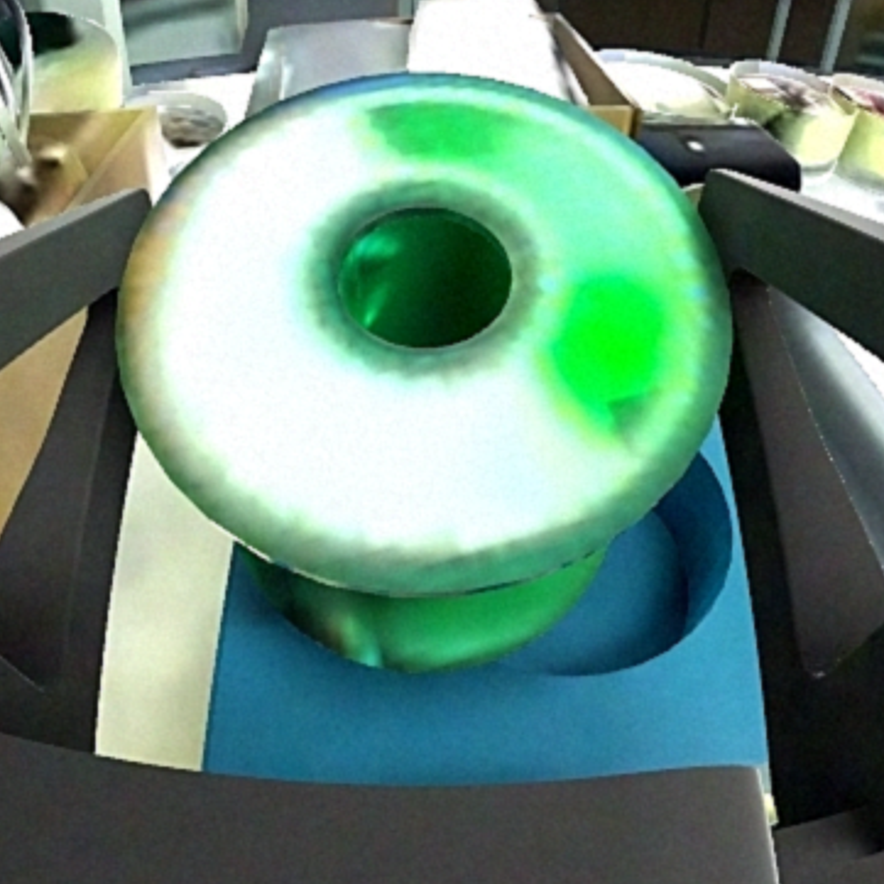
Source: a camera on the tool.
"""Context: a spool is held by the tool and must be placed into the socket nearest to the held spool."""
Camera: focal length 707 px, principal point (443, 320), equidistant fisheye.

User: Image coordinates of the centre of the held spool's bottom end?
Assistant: (423, 478)

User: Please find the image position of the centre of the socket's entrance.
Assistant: (563, 508)

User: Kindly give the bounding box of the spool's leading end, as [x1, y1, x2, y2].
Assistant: [231, 315, 613, 672]

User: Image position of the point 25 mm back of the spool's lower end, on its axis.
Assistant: (423, 430)

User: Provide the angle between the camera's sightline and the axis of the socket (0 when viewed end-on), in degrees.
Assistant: 35.3

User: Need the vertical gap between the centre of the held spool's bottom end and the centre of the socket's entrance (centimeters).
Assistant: 1.30

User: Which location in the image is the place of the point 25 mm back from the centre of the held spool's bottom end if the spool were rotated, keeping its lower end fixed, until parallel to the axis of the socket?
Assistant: (425, 397)

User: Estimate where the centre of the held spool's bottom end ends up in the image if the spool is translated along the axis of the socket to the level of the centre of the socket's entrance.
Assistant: (422, 512)

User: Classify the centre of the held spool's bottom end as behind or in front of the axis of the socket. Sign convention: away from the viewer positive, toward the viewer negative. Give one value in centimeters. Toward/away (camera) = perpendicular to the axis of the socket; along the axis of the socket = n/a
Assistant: -0.72

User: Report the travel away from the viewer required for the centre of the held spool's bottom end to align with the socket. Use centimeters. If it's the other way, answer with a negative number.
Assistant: 0.72

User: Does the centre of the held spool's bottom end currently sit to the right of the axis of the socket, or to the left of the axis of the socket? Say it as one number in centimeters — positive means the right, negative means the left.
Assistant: -3.09

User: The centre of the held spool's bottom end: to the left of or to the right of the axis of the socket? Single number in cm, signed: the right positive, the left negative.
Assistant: -3.09

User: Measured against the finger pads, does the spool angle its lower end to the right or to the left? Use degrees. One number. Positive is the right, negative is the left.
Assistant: -0.5

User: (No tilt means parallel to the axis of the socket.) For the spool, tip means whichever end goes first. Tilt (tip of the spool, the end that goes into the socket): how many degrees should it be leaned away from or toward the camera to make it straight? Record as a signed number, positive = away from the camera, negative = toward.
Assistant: -16.1°

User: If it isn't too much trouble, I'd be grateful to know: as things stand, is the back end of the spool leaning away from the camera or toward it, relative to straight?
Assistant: Toward
